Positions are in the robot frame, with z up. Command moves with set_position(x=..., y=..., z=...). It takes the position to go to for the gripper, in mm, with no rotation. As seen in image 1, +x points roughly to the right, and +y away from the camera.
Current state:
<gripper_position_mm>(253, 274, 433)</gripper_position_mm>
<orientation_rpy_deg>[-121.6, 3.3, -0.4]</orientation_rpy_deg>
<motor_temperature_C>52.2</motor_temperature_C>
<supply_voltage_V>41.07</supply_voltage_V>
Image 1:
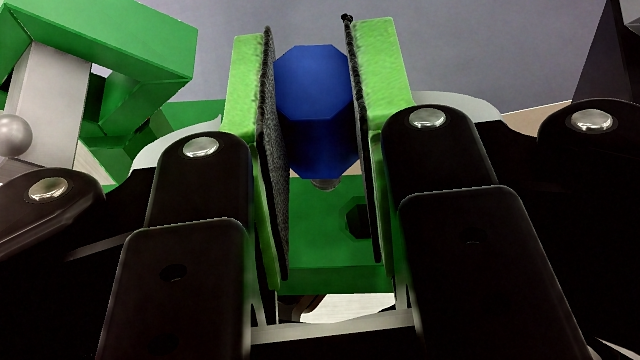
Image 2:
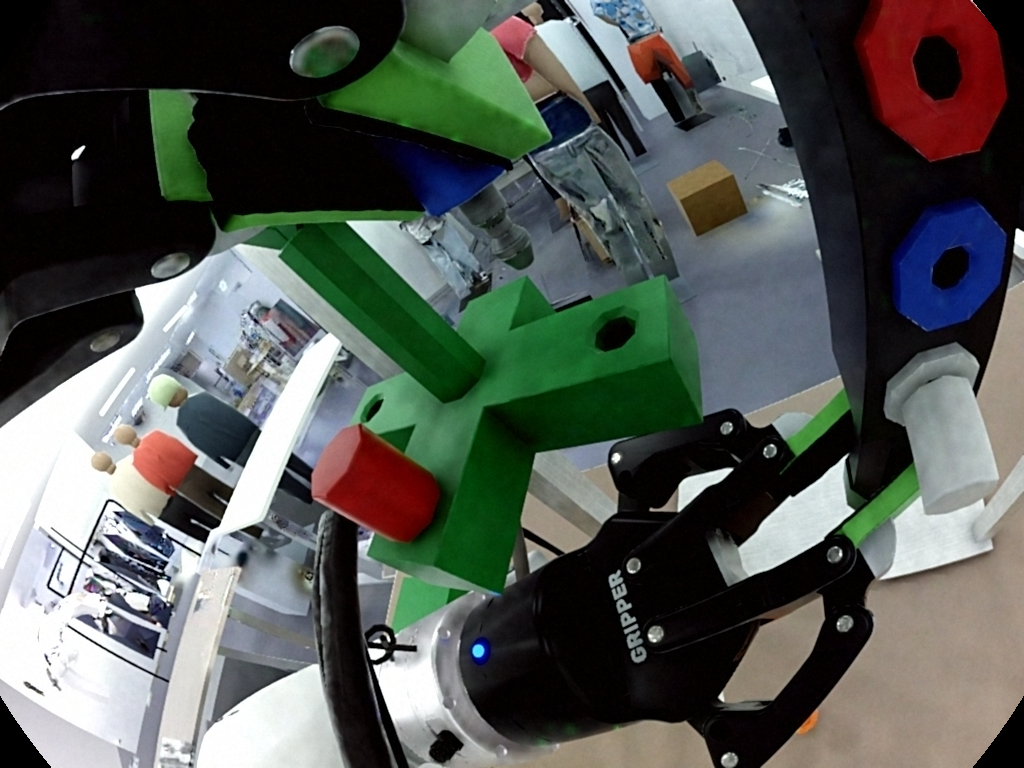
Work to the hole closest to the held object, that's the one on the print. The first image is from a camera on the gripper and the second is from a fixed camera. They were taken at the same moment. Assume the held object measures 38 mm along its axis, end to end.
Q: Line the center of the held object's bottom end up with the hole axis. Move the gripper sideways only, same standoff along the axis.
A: set_position(x=259, y=274, z=433)
